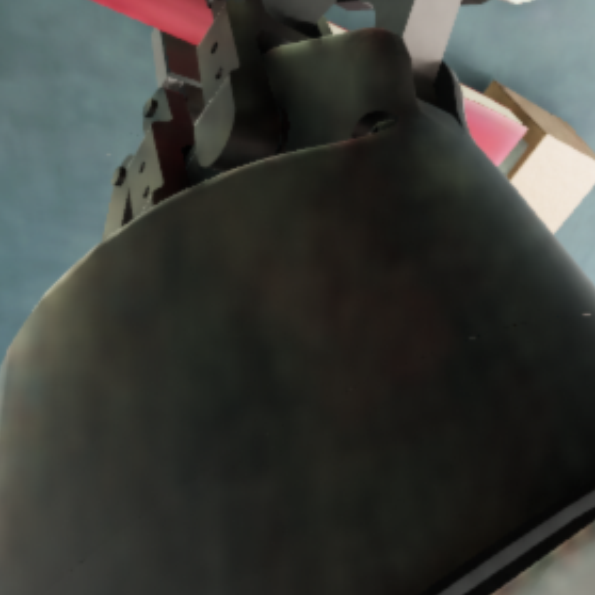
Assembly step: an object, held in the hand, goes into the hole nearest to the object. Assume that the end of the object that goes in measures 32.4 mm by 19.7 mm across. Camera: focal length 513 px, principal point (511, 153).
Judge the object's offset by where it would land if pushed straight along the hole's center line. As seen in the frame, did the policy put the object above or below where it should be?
Above

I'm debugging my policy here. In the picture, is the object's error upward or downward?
Upward

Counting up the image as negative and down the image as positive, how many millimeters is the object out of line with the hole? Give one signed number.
-10.7 mm

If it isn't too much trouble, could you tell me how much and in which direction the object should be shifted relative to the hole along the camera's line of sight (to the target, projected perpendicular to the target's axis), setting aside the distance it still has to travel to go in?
8.1 mm away from the camera

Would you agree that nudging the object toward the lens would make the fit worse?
Yes

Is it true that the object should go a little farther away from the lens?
Yes
